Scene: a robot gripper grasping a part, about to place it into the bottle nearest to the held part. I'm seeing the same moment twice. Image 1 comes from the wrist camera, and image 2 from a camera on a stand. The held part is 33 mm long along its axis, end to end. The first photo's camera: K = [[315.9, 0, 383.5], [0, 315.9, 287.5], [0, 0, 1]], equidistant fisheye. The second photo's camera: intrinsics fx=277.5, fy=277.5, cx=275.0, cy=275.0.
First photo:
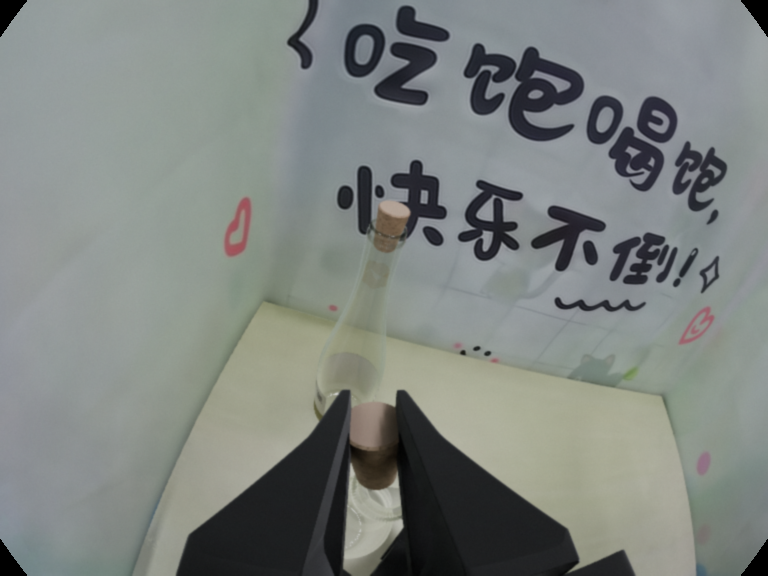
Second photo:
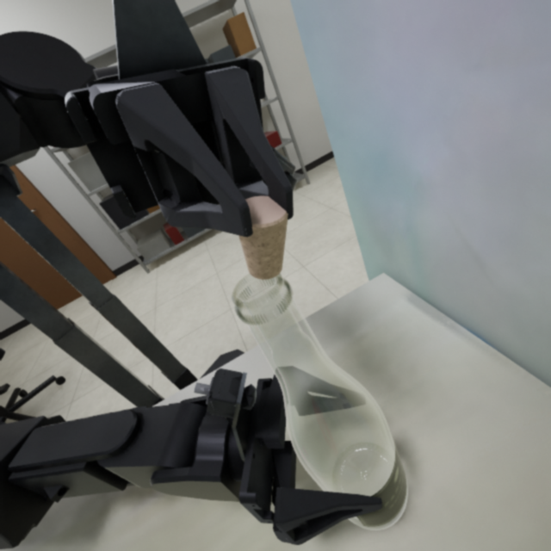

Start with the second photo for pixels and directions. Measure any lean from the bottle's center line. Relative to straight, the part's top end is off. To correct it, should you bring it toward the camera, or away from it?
away
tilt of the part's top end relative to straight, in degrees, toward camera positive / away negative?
+16°
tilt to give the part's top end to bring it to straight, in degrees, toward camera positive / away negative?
-16°
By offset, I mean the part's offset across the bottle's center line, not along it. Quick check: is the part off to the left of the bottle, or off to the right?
It's off to the right.
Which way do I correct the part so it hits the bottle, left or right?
left
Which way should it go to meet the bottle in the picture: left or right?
Left
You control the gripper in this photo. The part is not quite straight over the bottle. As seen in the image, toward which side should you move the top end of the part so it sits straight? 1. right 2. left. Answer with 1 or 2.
2
